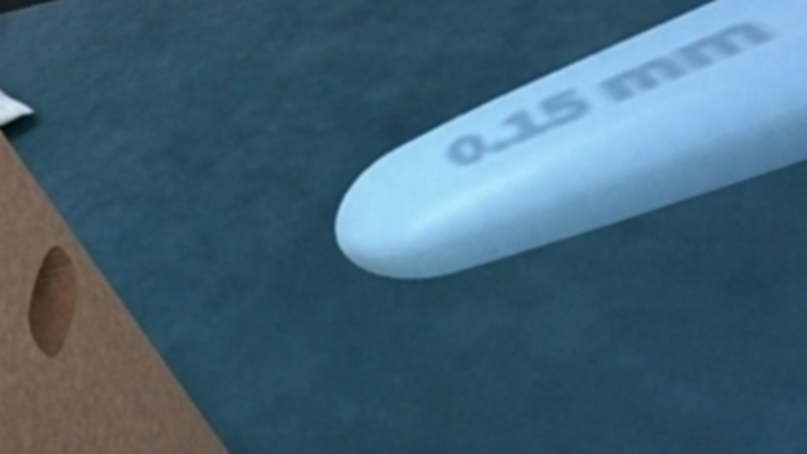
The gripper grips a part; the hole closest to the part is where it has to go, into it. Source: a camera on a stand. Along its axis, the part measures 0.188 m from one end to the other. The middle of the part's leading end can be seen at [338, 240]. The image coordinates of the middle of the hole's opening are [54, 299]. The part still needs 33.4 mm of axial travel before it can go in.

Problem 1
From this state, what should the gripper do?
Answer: Swing the part's back end 8 degrees toward the bottom of the picture and 6 degrees further from the camera, pivoting on its leading end. Then push it straight in.
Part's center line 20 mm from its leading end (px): [583, 150]
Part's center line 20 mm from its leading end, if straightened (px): [595, 183]
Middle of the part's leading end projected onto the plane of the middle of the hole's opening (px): [55, 302]
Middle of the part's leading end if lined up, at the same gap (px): [336, 235]
